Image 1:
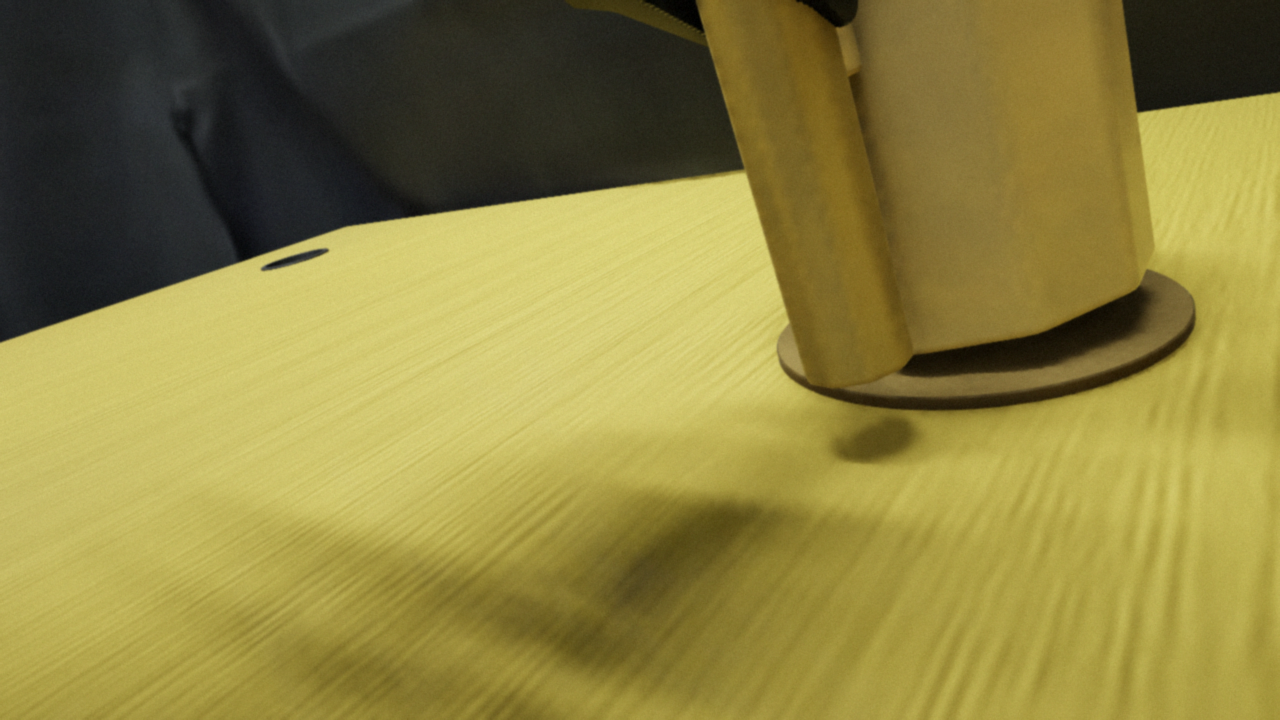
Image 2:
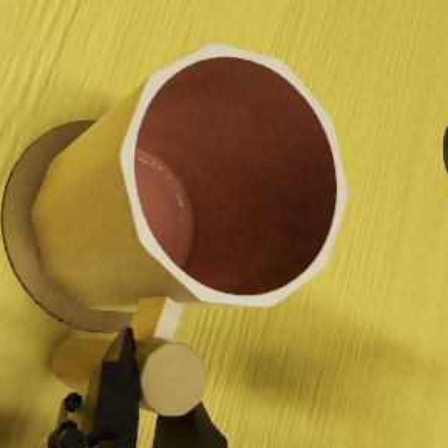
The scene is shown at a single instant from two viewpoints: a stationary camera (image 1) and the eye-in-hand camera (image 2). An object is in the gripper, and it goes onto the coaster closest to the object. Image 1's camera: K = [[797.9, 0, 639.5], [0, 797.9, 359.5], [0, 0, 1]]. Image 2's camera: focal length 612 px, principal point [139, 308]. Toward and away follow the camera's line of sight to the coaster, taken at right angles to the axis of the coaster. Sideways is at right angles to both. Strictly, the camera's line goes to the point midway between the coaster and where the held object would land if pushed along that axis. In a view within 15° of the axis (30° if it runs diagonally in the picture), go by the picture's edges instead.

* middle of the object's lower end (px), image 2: [119, 224]
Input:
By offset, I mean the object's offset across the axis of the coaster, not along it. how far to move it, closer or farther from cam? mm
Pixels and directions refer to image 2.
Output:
closer, 2 mm
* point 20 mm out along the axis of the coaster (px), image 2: [127, 218]
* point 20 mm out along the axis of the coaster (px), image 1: [957, 242]
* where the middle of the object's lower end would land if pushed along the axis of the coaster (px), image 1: [973, 314]
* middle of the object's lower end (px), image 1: [970, 285]
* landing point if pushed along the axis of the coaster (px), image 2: [111, 227]
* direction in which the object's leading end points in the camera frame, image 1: [0.33, 0.89, 0.31]
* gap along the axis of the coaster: 8 mm
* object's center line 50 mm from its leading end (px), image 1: [930, 96]
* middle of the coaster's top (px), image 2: [107, 226]
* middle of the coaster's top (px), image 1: [965, 315]
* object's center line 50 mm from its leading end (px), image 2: [167, 206]
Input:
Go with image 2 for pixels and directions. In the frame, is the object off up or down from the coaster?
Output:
down
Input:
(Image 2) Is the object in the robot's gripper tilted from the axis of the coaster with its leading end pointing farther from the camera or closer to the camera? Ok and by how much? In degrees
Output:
farther, 6 degrees
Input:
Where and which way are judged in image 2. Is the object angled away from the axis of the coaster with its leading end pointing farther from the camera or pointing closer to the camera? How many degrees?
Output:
farther, 6 degrees
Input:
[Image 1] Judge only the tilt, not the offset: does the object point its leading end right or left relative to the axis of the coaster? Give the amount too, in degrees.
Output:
right, 5 degrees
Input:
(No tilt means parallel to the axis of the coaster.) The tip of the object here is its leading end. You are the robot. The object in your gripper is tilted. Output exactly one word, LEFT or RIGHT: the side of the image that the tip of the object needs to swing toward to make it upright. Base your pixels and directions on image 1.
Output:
LEFT
